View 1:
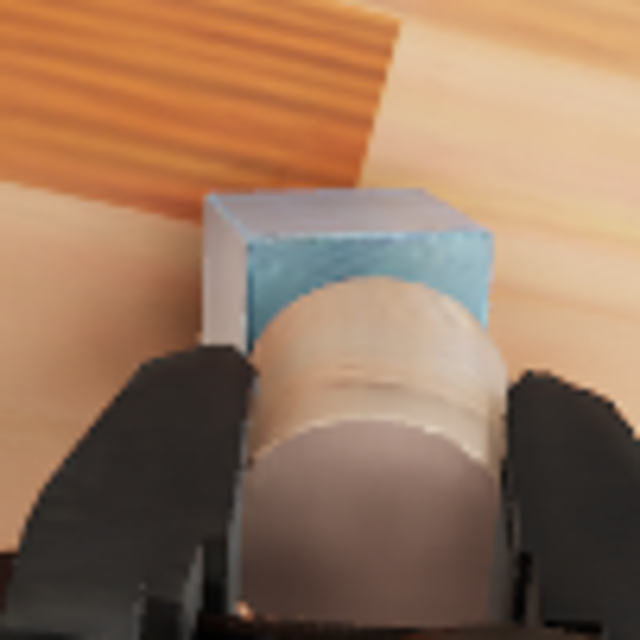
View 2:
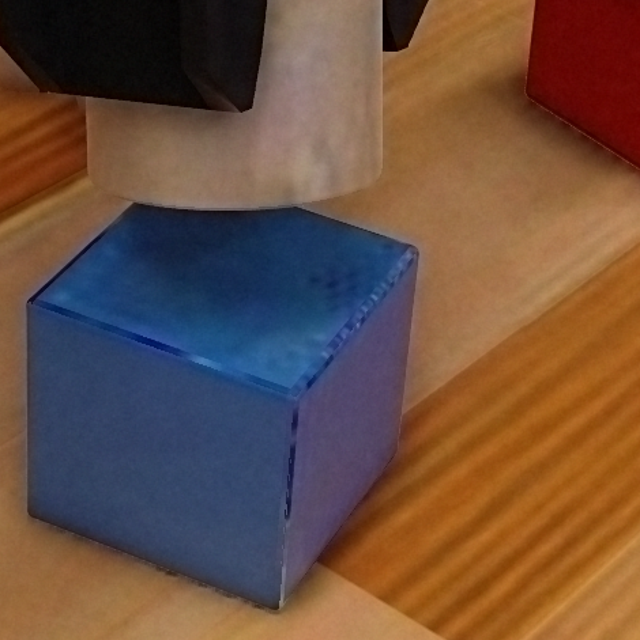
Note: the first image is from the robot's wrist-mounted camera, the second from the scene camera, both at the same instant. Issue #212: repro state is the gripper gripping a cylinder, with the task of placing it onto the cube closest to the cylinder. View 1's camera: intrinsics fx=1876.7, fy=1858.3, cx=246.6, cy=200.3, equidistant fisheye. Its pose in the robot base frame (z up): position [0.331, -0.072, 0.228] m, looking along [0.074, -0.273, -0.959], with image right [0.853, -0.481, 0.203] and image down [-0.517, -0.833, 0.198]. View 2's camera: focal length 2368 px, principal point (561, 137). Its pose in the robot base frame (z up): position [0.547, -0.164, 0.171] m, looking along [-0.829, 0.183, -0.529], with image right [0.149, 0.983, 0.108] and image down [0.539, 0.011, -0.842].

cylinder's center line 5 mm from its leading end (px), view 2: (235, 127)
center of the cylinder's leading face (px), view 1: (376, 394)
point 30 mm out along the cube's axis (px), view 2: (239, 16)
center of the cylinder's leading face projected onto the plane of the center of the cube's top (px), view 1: (352, 368)
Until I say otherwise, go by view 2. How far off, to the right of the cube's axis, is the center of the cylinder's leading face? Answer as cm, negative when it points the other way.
0.03
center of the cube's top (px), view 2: (229, 271)
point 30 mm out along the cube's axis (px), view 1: (447, 444)
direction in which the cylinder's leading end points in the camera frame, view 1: [0.08, -0.39, 0.92]
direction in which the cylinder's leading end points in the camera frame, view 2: [-0.02, 0.98, 0.22]
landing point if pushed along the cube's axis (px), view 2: (232, 260)
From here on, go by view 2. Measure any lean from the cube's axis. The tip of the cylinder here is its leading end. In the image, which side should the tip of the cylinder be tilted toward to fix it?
Left
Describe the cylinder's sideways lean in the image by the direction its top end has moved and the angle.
Left, 3°
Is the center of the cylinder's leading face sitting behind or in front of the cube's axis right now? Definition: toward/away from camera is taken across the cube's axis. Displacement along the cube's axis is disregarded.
behind
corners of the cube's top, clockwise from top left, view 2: (19, 300), (170, 161), (425, 244), (296, 397)
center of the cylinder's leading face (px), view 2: (236, 176)
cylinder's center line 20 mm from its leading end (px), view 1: (371, 489)
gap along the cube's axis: 1.03 cm
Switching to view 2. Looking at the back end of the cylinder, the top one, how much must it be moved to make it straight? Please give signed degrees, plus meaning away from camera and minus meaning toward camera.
-20°
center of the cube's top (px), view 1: (368, 361)
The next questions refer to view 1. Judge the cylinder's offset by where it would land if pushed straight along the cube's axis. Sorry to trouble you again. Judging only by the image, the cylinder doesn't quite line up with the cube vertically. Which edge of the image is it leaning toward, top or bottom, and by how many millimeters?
Bottom, 0.6 mm
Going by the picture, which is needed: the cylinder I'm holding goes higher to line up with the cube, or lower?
higher
